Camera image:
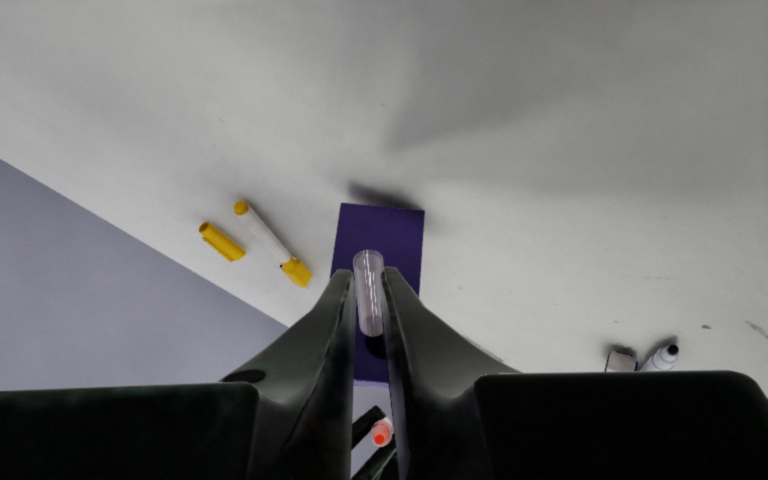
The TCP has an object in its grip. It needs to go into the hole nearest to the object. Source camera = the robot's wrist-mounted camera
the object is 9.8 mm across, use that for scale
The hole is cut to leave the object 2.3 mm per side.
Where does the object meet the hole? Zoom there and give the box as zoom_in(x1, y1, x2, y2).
zoom_in(350, 270, 470, 390)
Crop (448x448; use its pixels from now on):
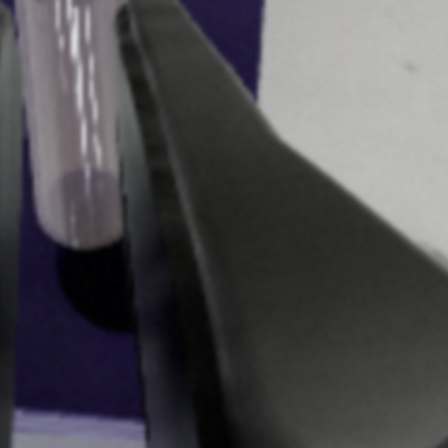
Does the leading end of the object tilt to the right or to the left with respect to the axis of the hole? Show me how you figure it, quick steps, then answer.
Leading end at (87, 205)
20 mm back along its center line: (77, 75)
If it were straight, that would be at (87, 153)
The difference has a component of 11.5 px to the left
At about 11.56 px/mm, that's 11.5 / 11.56 = 1.0 mm
Its rear end leans asin(1.0 / 20) = 3° that way, so its leading end points to the right
=> Right
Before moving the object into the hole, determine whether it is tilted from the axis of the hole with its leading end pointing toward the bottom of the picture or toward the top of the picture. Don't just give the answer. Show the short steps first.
Leading end at (87, 205)
20 mm back along its center line: (77, 75)
If it were straight, that would be at (87, 153)
The difference has a component of 82.1 px toward the top of the picture
At about 11.23 px/mm, that's 82.1 / 11.23 = 7.3 mm
Its rear end leans asin(7.3 / 20) = 21° that way, so its leading end points toward the bottom of the picture
=> Down
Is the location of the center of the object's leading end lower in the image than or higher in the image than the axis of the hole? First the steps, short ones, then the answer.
Leading end at (87, 205), hole at (129, 258)
Gap along the axis ≈ 5.3 mm
Pushed straight in, it lands at (87, 216)
Its miss has a component of 41.6 px toward the top of the picture
Scale that way ≈ 10.16 px/mm
Offset = 41.6 / 10.16 = 4.1 mm
=> Higher
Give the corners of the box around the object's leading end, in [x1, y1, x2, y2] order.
[37, 163, 138, 248]
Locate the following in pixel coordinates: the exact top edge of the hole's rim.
(129, 186)
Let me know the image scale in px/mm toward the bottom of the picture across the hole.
10.3
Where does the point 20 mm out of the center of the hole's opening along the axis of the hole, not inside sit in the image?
(134, 214)
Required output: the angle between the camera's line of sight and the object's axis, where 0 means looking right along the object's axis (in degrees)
34
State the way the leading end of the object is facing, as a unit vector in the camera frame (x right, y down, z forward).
[0.03, 0.70, 0.71]
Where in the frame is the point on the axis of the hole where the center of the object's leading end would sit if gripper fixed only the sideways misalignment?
(130, 247)
